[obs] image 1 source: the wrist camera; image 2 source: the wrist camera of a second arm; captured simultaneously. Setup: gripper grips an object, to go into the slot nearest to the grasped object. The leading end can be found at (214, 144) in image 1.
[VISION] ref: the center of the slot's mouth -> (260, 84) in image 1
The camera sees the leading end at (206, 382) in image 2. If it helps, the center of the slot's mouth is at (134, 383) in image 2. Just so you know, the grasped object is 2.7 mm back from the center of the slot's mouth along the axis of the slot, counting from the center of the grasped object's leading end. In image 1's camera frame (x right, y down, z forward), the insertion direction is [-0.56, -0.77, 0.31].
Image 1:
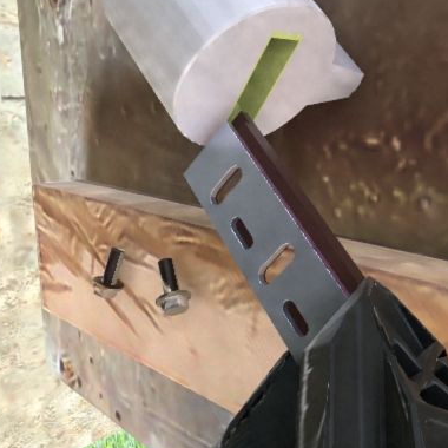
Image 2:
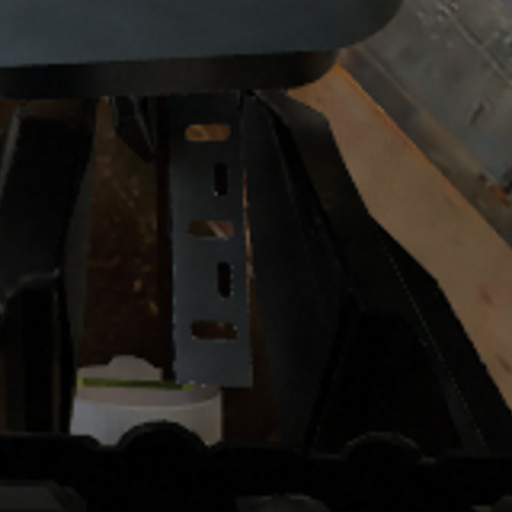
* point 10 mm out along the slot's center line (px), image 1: (281, 112)
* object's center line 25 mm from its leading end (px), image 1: (261, 215)
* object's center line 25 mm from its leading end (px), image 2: (203, 279)
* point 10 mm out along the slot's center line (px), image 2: (136, 343)
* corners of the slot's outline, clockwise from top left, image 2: (82, 377), (184, 382), (188, 390), (81, 385)
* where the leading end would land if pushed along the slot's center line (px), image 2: (205, 393)
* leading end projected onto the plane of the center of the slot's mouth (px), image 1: (209, 136)

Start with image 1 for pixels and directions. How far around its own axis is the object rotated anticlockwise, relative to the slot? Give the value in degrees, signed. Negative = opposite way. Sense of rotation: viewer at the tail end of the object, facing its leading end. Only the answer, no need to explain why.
-16

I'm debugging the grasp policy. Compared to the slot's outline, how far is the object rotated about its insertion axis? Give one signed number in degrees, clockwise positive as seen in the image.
16°

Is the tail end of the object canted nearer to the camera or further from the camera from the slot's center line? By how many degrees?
6° nearer

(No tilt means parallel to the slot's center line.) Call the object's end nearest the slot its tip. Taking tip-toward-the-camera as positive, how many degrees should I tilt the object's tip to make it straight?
6 degrees

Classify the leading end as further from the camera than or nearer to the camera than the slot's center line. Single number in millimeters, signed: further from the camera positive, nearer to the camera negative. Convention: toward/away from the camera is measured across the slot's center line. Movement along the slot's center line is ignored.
6.3

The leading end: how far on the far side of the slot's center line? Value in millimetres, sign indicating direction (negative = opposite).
6.3

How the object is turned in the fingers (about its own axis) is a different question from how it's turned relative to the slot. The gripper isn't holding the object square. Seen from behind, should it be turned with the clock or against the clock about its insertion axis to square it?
It should be turned against the clock.

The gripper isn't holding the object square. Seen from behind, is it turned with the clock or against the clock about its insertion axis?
It's turned with the clock.

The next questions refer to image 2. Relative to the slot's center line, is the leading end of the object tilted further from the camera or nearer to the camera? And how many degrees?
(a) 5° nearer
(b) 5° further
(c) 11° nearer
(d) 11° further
b
